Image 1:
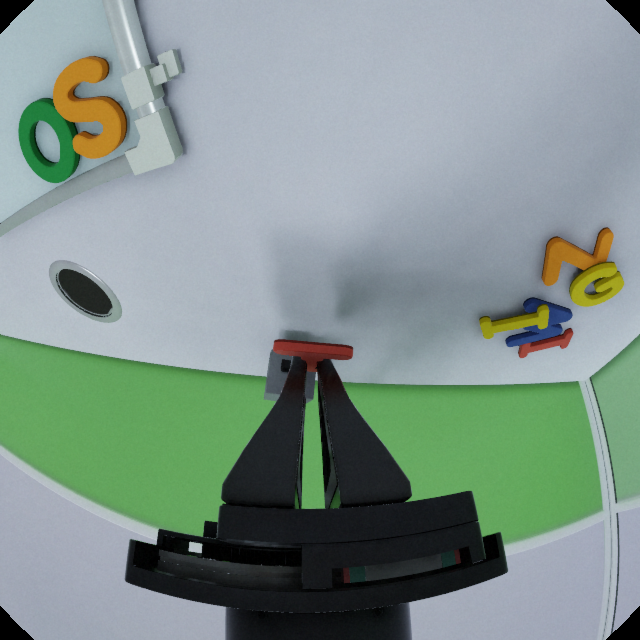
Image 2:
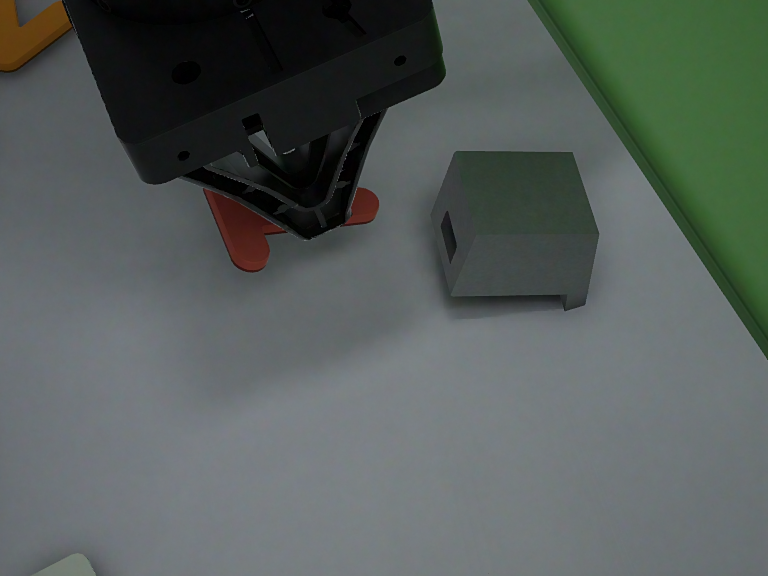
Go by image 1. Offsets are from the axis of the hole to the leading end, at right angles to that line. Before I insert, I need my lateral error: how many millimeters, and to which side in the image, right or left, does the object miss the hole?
8 mm, right

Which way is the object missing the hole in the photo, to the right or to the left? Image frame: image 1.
It's missing it to the right.

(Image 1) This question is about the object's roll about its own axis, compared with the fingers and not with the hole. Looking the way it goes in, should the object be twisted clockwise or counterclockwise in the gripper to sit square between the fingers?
It should be twisted counterclockwise in the gripper.

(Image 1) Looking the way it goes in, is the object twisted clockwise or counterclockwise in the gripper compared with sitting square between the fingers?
It's twisted clockwise in the gripper.

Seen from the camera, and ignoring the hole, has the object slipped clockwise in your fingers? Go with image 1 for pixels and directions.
Yes

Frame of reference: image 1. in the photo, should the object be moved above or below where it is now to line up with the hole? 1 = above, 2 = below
1

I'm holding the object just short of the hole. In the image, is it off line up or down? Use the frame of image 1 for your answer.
down

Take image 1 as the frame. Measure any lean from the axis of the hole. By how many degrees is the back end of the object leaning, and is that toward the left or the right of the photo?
11°, toward the left.

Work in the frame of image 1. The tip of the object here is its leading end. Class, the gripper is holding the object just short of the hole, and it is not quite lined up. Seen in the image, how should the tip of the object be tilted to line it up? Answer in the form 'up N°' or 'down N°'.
down 2°

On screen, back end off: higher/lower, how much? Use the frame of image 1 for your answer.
Lower, 2°
